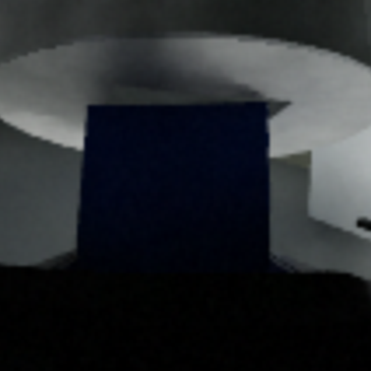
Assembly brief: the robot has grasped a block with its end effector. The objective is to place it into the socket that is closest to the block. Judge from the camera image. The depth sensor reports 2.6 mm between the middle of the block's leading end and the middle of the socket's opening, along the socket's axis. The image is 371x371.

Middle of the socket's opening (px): (184,118)
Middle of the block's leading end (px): (186,128)
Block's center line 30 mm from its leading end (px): (183,238)
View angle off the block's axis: 74 degrees
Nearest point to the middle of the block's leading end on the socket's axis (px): (183,127)
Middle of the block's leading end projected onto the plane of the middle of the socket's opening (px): (186,119)
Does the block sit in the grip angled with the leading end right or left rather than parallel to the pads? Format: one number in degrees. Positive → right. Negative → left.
1
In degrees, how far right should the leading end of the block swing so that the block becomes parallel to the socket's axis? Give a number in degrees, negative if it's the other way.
1
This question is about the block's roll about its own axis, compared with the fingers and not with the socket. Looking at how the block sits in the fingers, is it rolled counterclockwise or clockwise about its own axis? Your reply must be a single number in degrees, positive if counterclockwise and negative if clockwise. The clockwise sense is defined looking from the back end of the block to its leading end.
8
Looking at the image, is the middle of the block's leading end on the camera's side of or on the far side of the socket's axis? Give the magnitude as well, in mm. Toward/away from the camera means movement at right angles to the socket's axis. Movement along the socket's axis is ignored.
Hard to tell from this view: somewhere between 8 mm to the camera's side and 6 mm to the far side. I'd look again from closer, or from another side.
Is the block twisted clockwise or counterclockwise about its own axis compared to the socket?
Counterclockwise
